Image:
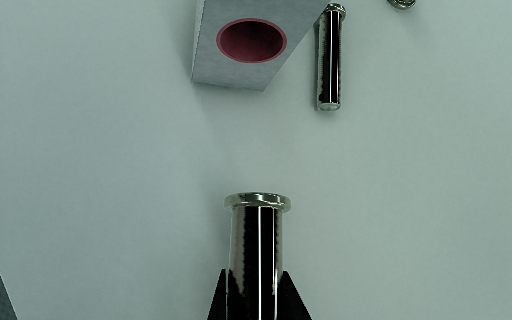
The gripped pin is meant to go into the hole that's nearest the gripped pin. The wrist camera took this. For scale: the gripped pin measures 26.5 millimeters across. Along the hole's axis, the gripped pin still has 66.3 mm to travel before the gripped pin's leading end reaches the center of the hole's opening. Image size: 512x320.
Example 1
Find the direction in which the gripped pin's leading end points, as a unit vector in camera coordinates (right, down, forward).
[0.03, -0.94, 0.34]
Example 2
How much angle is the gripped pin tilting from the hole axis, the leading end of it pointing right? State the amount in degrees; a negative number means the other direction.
1.0
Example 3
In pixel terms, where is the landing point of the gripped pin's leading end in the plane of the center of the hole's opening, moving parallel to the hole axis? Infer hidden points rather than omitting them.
(258, 50)
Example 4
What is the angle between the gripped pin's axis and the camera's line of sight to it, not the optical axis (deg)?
78.3°
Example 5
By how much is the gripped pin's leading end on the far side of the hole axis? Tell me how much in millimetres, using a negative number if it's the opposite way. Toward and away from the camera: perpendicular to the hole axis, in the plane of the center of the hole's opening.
4
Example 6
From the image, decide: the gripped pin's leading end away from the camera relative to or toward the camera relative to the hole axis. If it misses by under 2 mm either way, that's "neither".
Away
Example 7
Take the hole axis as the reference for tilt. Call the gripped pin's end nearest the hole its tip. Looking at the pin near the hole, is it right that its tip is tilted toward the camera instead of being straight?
No
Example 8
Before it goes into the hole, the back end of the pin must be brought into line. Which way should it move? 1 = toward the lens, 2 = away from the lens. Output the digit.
2
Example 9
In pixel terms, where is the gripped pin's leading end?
(257, 199)
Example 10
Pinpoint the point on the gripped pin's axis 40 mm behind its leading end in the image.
(254, 314)
